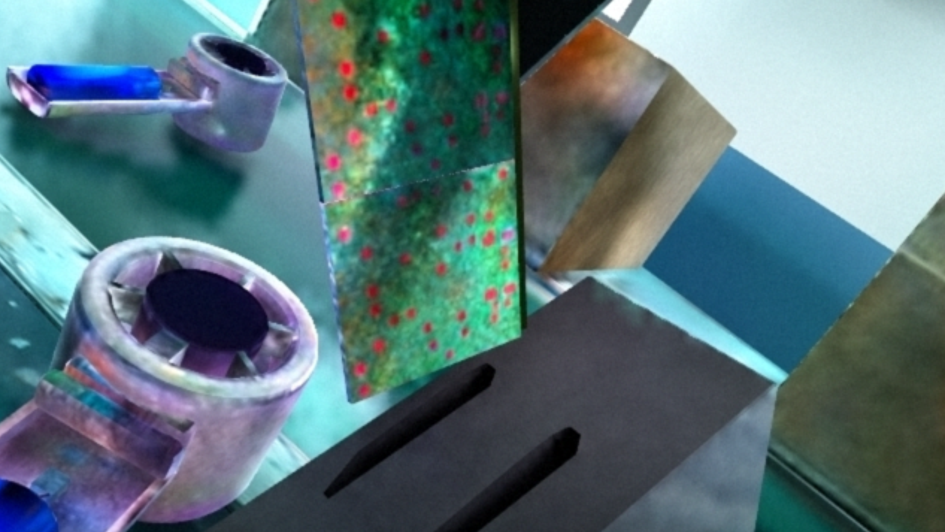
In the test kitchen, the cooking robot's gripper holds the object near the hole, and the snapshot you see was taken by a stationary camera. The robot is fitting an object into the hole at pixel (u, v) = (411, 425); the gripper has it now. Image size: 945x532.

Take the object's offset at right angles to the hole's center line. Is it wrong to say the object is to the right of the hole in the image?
No

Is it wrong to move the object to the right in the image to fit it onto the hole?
Yes

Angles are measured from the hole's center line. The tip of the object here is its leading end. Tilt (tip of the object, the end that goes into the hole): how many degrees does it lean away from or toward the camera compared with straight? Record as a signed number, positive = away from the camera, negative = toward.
-16°

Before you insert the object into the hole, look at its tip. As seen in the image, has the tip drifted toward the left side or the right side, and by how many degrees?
The left side, 9 degrees

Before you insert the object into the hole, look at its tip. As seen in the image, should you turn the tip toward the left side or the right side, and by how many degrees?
The right side, 9 degrees
